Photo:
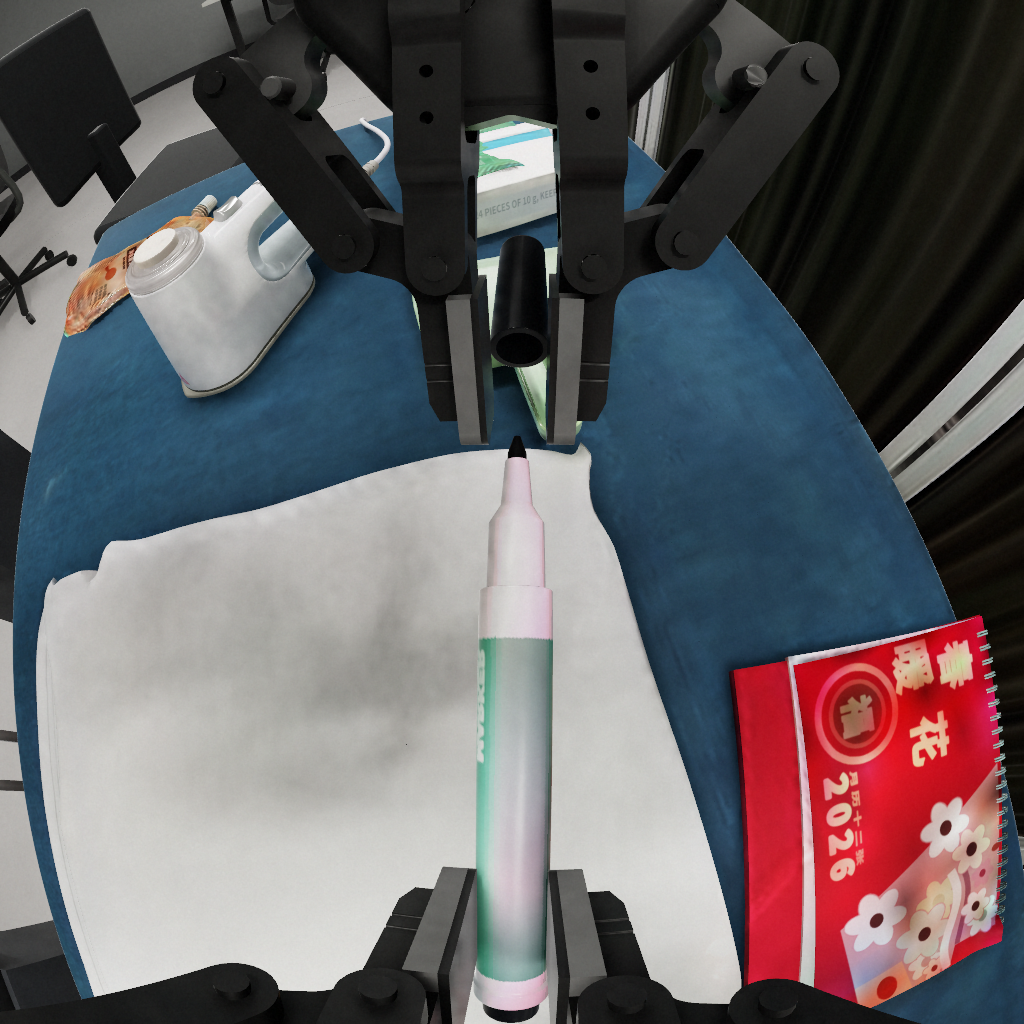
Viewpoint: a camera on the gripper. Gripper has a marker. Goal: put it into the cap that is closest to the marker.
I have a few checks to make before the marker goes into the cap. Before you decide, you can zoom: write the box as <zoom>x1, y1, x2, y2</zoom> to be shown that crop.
<zoom>390, 260, 710, 580</zoom>
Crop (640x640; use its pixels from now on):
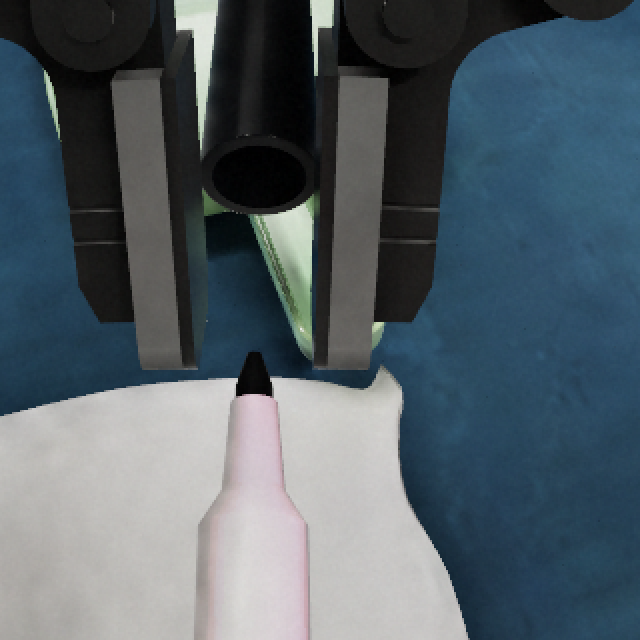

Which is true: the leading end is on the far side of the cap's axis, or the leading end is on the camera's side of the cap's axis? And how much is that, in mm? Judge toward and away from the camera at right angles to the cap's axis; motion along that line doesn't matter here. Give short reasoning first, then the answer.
Leading end at (254, 354), cap at (259, 178)
Gap along the axis ≈ 31.1 mm
Pushed straight in, it lands at (260, 151)
Its miss has a component of 27.0 px towards the camera
Scale that way ≈ 5.19 px/mm
Offset = 27.0 / 5.19 = 5.2 mm
So: 5.2 mm to the camera's side

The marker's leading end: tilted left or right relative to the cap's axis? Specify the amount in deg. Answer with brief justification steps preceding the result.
Leading end at (254, 354)
20 mm back along its center line: (253, 528)
If it were straight, that would be at (249, 520)
The difference has a component of 4.0 px right
At about 9.7 px/mm, that's 4.0 / 9.7 = 0.4 mm
Its tail end leans asin(0.4 / 20) = 1° that way, so its leading end points left
So: 1° left

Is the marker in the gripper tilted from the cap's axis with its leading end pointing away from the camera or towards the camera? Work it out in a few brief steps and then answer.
Leading end at (254, 354)
20 mm back along its center line: (253, 528)
If it were straight, that would be at (249, 520)
The difference has a component of 9.2 px away from the camera
At about 3.83 px/mm, that's 9.2 / 3.83 = 2.4 mm
Its tail end leans asin(2.4 / 20) = 7° that way, so its leading end points towards the camera
So: Towards
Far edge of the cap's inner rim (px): (258, 208)
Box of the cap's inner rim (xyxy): [212, 145, 306, 208]
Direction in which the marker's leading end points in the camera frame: [0.01, -0.95, 0.30]
